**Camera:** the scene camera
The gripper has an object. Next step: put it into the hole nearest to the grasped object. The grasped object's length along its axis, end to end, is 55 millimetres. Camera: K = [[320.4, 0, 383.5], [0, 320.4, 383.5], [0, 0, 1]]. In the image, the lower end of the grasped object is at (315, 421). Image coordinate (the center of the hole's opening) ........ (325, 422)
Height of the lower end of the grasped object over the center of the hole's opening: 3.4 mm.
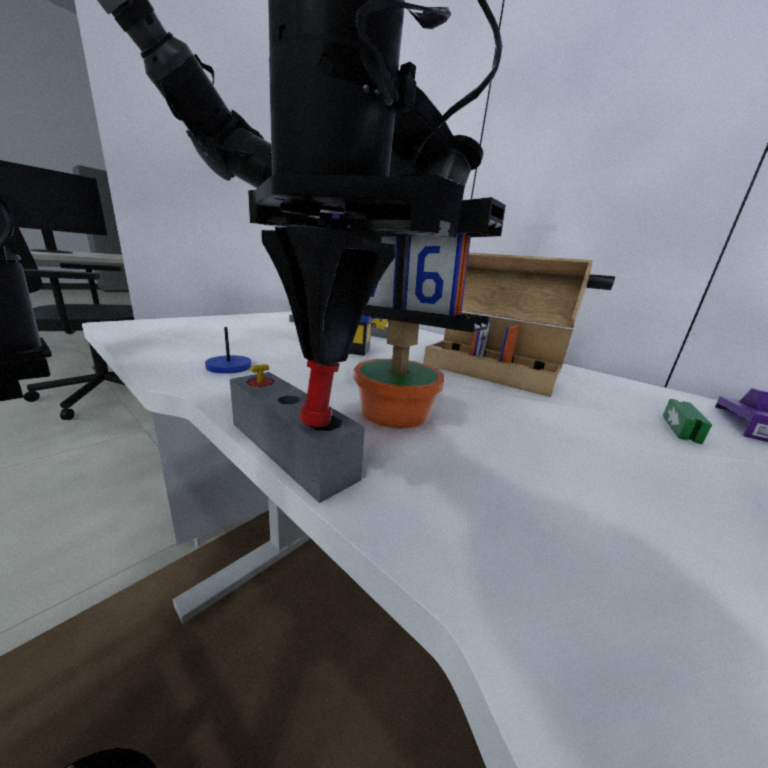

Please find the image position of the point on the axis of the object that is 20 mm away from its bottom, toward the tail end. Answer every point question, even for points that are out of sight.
(319, 392)
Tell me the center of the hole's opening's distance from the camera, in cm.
22.0 cm
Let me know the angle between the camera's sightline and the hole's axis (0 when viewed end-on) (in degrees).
62
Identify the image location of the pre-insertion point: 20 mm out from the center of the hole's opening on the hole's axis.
(325, 395)
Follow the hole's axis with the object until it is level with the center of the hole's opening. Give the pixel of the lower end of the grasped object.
(315, 425)
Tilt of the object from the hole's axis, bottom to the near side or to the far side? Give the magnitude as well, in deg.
4° to the near side
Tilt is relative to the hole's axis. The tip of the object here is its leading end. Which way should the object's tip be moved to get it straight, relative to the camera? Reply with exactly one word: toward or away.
away
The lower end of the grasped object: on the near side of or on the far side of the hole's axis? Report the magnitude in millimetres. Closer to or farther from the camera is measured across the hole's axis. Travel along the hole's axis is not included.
4.1 mm to the near side
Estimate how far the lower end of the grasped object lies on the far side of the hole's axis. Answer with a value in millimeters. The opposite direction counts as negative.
-4.1
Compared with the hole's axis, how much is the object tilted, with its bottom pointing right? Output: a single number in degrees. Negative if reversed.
-7
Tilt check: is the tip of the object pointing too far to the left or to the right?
left
